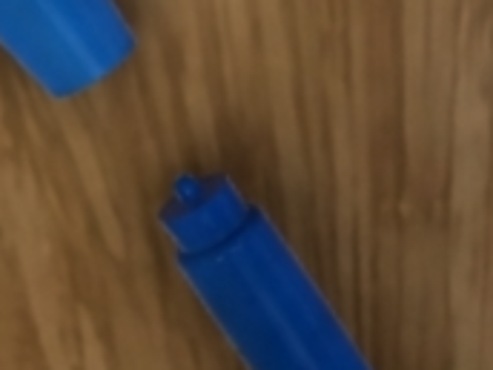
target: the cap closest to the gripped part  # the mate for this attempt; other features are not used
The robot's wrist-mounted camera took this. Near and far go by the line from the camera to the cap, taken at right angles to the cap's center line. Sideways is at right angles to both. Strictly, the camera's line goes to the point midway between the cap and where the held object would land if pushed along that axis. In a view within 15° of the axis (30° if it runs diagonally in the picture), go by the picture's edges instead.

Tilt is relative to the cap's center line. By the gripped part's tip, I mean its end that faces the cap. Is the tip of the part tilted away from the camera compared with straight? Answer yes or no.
yes
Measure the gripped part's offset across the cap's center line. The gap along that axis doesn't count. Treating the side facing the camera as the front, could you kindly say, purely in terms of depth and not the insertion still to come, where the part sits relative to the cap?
In front of it
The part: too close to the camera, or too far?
Too close
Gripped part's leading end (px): [179, 176]
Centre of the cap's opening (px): [95, 68]
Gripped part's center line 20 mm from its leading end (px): [246, 274]
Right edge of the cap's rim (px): [132, 42]
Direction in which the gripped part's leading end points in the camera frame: [-0.44, -0.77, -0.47]
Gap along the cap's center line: 19 mm
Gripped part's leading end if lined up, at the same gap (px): [174, 170]
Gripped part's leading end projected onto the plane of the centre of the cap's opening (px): [98, 72]
